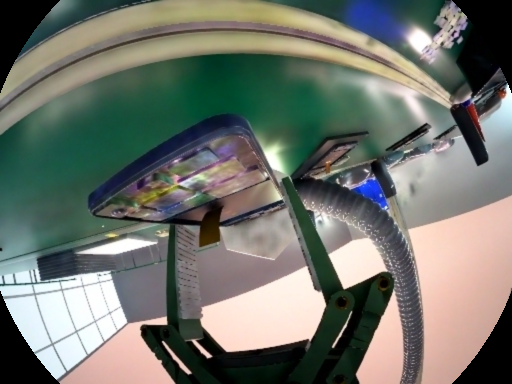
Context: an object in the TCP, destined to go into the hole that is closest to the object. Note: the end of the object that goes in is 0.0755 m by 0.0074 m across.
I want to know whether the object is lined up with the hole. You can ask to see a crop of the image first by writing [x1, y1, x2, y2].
[90, 60, 310, 280]
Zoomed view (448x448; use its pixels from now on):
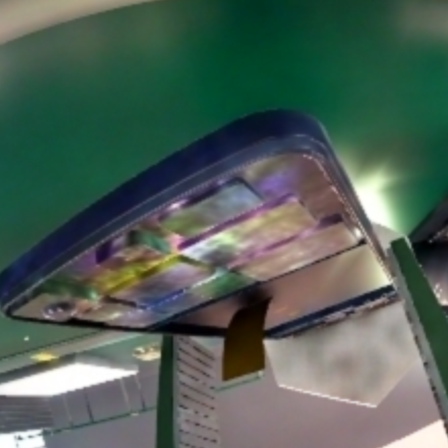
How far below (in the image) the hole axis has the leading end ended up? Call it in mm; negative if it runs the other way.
2.7
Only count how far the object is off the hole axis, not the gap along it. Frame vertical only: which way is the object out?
Toward the bottom
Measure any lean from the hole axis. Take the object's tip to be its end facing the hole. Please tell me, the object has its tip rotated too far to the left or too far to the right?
Too far to the right.
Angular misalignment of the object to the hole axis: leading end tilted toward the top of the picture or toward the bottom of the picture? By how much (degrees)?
0°
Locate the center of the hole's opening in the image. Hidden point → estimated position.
(342, 311)
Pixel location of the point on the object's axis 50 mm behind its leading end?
(310, 304)
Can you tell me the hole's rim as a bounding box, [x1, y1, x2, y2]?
[279, 281, 407, 341]
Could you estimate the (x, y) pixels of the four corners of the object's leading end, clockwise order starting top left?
(281, 326), (390, 286), (395, 298), (284, 338)
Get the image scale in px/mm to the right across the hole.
1.6
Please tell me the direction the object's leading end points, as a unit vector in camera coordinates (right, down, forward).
[0.22, 0.18, 0.96]
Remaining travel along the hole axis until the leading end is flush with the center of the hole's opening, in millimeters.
Hard to tell when looking along the axis: about 17 to 42 mm. A side view would settle it.
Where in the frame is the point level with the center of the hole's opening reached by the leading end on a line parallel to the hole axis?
(340, 316)
